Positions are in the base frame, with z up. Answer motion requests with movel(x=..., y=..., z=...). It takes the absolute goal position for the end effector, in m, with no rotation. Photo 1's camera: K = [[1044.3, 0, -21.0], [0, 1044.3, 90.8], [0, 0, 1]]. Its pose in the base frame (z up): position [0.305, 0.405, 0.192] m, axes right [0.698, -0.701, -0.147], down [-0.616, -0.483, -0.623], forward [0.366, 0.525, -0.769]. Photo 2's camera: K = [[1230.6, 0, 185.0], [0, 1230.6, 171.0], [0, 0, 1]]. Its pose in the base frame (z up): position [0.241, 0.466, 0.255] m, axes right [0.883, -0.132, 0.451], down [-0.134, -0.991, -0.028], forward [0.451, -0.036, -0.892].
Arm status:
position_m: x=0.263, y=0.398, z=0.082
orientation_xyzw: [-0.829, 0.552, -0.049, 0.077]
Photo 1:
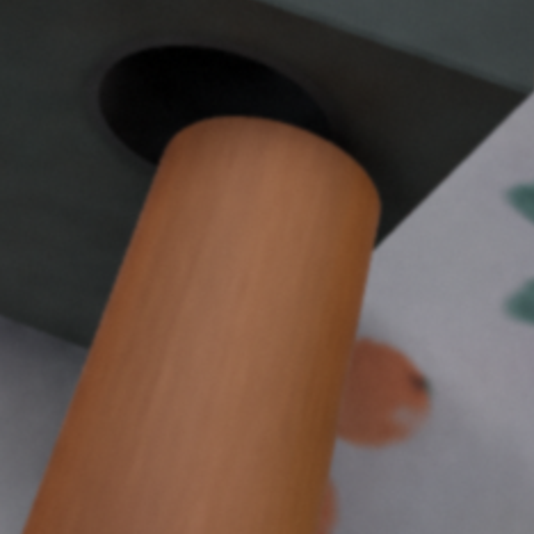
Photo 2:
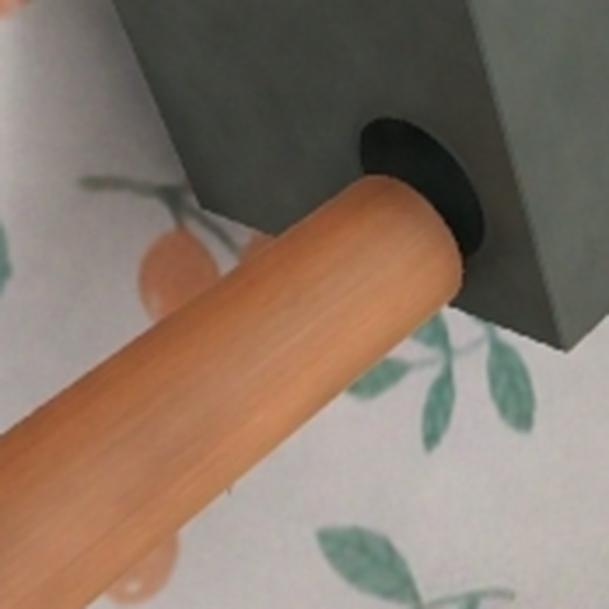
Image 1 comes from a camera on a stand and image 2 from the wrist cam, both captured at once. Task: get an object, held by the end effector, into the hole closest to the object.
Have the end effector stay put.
movel(x=0.263, y=0.398, z=0.082)
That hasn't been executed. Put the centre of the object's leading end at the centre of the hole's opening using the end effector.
movel(x=0.262, y=0.406, z=0.088)
